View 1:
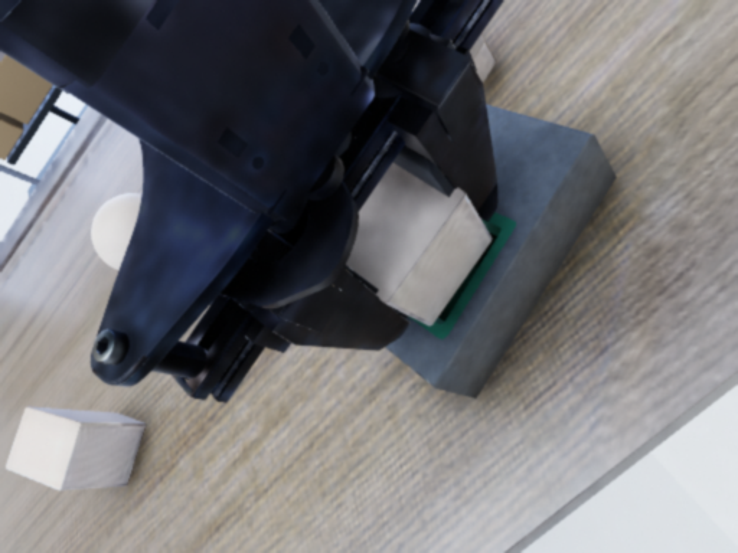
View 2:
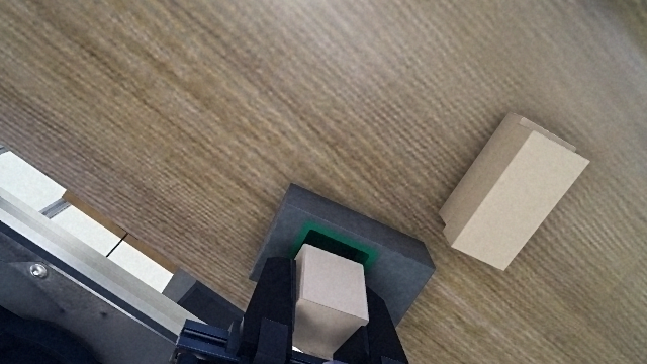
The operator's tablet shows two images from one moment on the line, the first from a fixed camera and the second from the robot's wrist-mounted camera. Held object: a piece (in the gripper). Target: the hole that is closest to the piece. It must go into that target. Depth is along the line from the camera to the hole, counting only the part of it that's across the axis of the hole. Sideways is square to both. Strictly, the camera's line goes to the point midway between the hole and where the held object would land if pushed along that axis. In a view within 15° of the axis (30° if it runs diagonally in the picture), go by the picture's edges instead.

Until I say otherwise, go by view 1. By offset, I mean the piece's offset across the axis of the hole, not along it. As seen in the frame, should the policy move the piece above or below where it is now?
Above

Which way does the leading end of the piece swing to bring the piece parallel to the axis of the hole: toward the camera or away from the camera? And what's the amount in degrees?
toward, 11°

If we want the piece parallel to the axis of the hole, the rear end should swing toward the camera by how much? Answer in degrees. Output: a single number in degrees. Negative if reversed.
-11

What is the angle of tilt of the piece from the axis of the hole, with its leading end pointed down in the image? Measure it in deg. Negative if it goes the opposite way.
6

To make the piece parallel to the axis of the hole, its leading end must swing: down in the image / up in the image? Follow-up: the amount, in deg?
up, 6°
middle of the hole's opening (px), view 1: (433, 255)
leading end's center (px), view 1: (421, 257)
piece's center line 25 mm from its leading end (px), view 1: (388, 225)
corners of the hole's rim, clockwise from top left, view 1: (425, 192), (502, 228), (441, 326), (373, 278)
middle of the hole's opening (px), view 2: (326, 266)
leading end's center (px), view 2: (320, 274)
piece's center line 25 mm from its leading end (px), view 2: (319, 320)
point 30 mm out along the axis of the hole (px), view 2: (325, 308)
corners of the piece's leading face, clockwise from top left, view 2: (304, 242), (364, 264), (334, 302), (278, 283)
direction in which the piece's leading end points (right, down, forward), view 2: [0.01, -0.55, 0.83]
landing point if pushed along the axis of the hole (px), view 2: (320, 266)
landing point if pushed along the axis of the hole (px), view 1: (431, 264)
